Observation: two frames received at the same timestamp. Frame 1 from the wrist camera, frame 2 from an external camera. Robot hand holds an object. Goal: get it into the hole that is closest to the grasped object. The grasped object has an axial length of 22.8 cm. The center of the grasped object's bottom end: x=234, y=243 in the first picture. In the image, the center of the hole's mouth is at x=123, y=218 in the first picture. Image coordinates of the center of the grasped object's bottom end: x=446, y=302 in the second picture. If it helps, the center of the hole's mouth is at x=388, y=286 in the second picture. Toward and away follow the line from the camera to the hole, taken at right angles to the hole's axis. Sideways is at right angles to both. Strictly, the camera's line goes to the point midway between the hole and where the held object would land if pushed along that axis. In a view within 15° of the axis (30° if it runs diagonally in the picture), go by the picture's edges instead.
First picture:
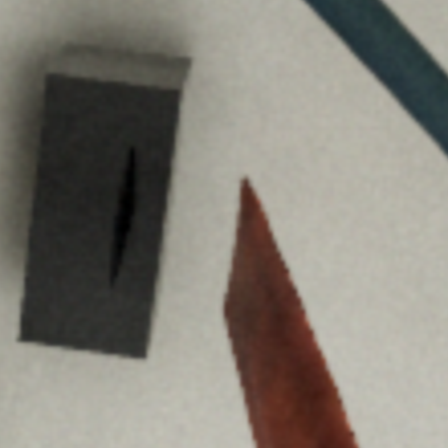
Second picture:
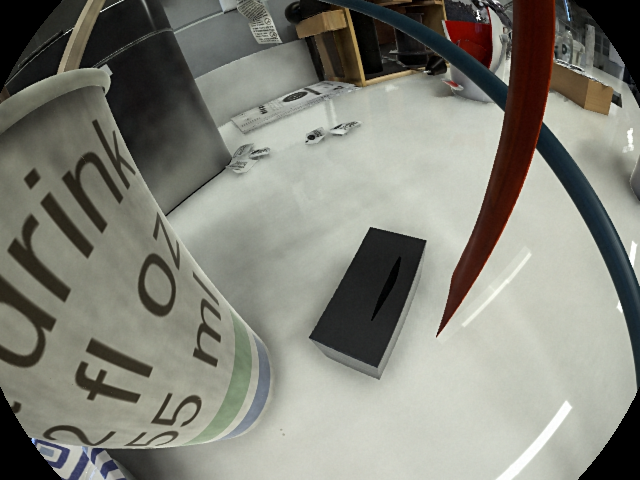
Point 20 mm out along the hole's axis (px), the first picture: x=112, y=250
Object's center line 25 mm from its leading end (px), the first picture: x=243, y=269
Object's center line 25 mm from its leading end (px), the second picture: x=475, y=247
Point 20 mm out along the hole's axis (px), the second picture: x=387, y=251
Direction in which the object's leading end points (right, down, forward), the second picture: [0.10, 0.71, 0.70]
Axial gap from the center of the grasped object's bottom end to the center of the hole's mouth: 2.8 mm
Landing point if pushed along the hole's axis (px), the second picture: x=444, y=306
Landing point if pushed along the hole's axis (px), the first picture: x=235, y=239
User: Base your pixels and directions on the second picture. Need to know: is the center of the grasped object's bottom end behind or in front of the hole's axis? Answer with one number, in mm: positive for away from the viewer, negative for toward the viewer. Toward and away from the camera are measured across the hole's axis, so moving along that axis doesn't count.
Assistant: -3.4
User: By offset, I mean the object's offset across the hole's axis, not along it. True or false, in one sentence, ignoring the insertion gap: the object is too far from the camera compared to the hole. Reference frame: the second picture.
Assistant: False, it is not too far from the camera.
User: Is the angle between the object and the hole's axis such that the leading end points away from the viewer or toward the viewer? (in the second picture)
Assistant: Toward
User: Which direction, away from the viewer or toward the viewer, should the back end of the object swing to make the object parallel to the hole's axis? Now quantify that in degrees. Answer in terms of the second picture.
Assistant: 7 deg toward
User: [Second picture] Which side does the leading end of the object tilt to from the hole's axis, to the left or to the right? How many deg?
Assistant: 6 deg left
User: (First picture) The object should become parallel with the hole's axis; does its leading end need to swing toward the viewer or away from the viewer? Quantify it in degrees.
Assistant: 8 deg toward
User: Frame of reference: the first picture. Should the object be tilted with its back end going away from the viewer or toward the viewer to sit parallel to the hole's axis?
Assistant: Away
